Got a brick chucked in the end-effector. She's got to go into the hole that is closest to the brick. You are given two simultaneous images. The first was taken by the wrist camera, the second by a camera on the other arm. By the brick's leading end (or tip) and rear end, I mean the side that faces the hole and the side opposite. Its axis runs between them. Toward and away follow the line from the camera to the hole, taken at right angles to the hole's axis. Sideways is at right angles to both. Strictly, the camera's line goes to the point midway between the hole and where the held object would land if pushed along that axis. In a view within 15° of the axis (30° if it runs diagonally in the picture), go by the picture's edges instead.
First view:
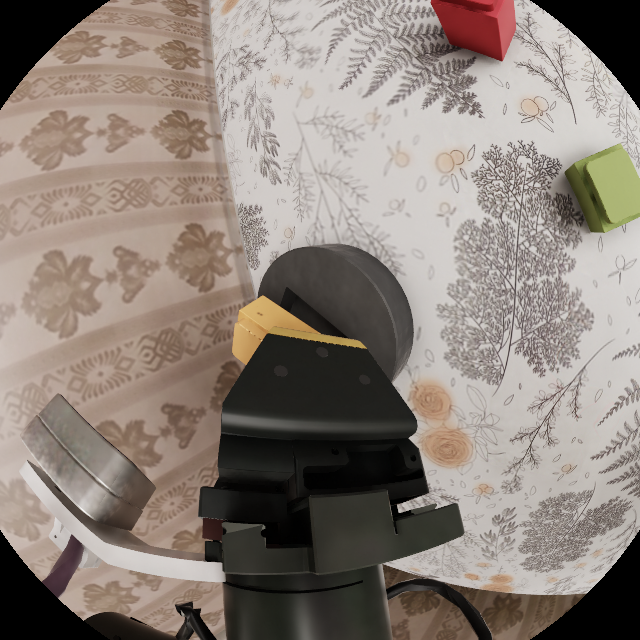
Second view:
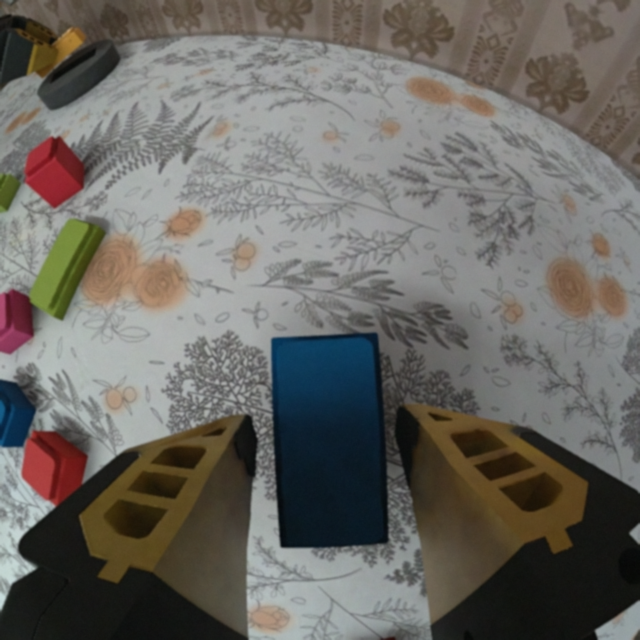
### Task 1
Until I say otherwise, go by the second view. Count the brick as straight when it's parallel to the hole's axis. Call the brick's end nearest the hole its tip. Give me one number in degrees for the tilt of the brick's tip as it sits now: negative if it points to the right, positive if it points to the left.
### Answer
-9°

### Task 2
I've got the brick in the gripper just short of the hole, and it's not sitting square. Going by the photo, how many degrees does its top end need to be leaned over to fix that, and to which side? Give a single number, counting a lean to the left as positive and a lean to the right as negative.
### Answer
-9°

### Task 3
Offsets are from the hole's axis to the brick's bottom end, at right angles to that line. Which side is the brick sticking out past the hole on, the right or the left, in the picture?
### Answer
left

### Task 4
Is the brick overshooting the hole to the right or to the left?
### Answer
left

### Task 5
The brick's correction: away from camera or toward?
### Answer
Away from the camera.

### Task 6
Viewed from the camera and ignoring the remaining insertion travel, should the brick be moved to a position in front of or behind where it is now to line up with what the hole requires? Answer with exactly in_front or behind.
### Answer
behind
